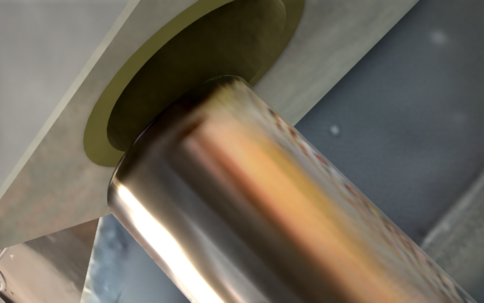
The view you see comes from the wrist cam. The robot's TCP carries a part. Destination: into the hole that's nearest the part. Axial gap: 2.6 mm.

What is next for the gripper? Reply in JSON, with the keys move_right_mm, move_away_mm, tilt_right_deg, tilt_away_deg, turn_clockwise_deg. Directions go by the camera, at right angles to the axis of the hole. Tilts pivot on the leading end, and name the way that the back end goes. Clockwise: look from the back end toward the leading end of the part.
{"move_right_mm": 8.3, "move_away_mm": -7.2, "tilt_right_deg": -7, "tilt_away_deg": 0, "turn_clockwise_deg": 0}
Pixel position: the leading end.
(176, 143)
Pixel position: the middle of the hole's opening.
(200, 79)
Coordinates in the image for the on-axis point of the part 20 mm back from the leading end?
(273, 240)
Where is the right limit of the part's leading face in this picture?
(242, 78)
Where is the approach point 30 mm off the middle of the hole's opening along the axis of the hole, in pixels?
(344, 255)
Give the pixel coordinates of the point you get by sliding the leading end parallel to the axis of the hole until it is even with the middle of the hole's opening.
(166, 130)
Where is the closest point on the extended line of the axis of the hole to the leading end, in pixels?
(212, 93)
